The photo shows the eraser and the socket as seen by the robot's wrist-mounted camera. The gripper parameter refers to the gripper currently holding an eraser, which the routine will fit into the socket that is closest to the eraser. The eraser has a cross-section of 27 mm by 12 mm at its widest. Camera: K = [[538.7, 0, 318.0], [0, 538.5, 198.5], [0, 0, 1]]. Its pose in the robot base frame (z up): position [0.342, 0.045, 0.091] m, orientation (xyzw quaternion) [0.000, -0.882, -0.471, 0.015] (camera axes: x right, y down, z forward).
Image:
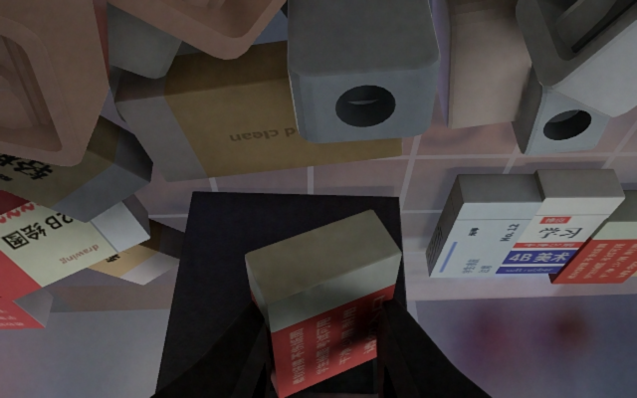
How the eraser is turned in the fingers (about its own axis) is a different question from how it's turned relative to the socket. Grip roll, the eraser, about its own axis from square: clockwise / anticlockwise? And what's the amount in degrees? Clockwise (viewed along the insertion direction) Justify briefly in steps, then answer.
Across its leading end, its midline runs from [269, 377] to [370, 335]
Square in the fingers, that would run from [266, 354] to [376, 357]
So it's rolled about 26° anticlockwise
So: 26° anticlockwise

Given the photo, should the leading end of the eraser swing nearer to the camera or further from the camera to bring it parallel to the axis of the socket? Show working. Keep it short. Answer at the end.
Leading end at [321, 356]
30 mm back along its center line: [322, 292]
If it were straight, that would be at [324, 309]
The difference has a component of 17.0 px further from the camera
At about 4.64 px/mm, that's 17.0 / 4.64 = 3.7 mm
Its tail end leans asin(3.7 / 30) = 7° that way, so its leading end points nearer to the camera
So: Further

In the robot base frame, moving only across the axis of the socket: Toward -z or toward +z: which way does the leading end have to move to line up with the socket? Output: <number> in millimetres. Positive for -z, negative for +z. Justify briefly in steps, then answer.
Move to the right ≈ -0.8 mm, along [-1.00, 0.00, 0.08]
Move further from the camera ≈ -0.2 mm, along [-0.08, 0.00, -1.00]
z: -0.8 × 0.08 + -0.2 × -1.0 = 0.1 mm
So: -0.1

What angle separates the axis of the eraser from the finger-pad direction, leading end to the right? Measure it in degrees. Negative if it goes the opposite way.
0

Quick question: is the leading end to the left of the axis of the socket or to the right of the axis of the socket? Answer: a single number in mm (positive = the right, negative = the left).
0.8

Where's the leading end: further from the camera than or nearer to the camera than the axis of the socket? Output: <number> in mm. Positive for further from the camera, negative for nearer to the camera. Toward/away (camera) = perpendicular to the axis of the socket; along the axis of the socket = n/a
0.2

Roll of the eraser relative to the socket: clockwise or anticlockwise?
Anticlockwise

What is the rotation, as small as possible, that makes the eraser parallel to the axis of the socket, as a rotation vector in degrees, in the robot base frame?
[-7, 0, 0]

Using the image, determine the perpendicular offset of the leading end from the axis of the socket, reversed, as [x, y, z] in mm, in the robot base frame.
[0.8, 0.0, 0.1]

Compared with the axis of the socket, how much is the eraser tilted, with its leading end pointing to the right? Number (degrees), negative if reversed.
1

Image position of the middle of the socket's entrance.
[318, 361]

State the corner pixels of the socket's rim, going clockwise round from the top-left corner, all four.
[260, 330], [376, 334], [379, 394], [255, 390]

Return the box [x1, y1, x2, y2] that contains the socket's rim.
[255, 330, 379, 394]

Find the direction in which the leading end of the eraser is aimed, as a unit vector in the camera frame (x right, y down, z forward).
[0.00, 0.65, 0.76]

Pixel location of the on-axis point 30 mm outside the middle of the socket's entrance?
[319, 317]

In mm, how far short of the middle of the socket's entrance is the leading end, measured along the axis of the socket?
4.1 mm

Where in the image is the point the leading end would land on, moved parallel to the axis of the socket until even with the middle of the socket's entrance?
[321, 361]
